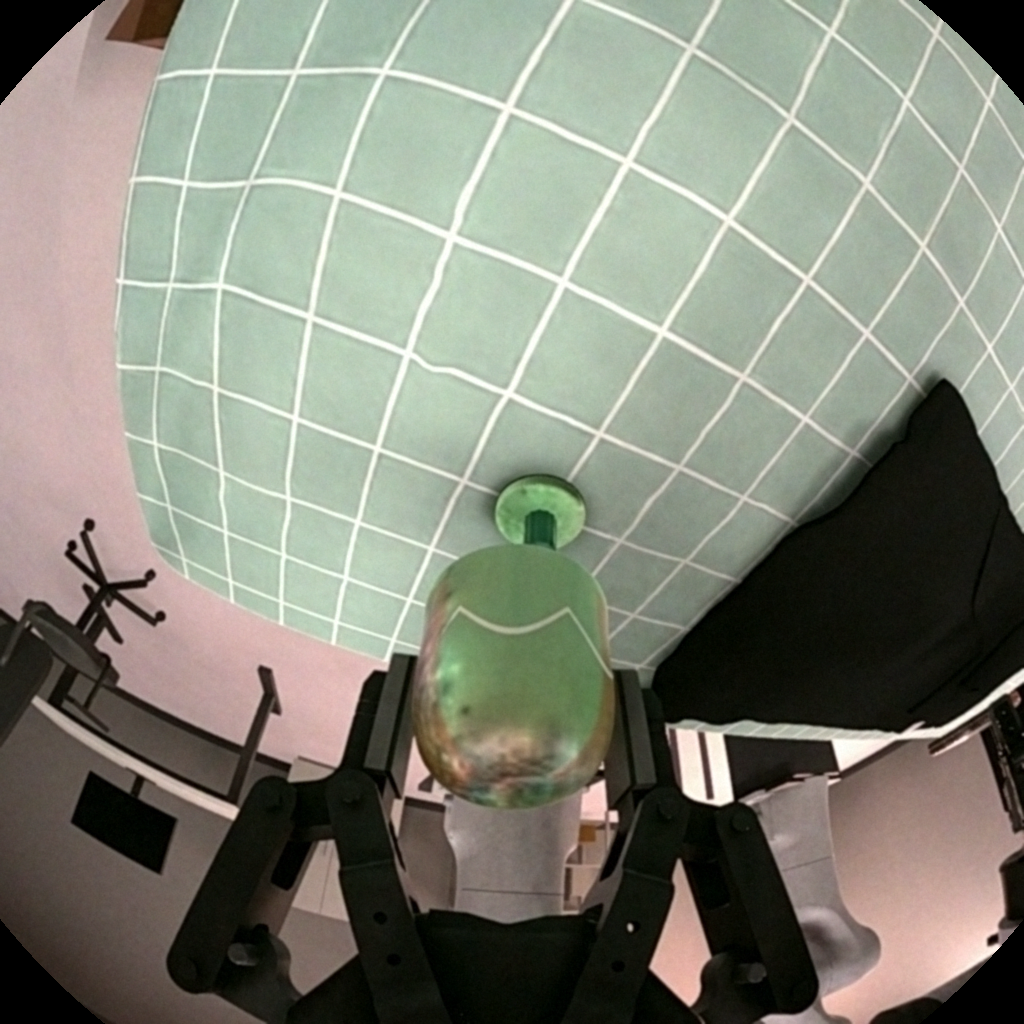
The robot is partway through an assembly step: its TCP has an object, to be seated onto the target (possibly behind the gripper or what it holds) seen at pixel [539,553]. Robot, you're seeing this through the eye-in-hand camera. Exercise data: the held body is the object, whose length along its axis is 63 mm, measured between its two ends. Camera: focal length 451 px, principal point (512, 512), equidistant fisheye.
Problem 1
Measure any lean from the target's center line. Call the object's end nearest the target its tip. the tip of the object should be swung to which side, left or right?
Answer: right

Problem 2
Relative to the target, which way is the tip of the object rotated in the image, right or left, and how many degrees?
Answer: Left, 2 degrees

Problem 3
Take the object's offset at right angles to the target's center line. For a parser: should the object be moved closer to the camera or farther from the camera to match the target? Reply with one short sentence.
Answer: It should be moved farther from the camera.

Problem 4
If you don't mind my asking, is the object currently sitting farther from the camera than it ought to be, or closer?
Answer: closer

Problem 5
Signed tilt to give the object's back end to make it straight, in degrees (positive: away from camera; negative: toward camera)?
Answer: +13°

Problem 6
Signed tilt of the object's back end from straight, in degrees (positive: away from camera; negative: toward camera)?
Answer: -13°

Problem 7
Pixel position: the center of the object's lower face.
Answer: (516, 620)

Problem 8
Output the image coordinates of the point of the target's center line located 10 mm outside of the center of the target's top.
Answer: (538, 572)

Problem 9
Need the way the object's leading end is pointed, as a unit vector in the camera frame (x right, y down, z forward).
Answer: [0.02, -0.45, 0.89]

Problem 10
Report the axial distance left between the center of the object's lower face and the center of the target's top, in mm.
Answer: 35.9

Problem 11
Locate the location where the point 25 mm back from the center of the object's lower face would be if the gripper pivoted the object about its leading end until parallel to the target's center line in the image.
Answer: (511, 686)

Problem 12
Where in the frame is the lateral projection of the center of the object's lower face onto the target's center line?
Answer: (536, 629)

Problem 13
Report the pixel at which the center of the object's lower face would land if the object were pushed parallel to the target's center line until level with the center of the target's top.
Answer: (521, 545)
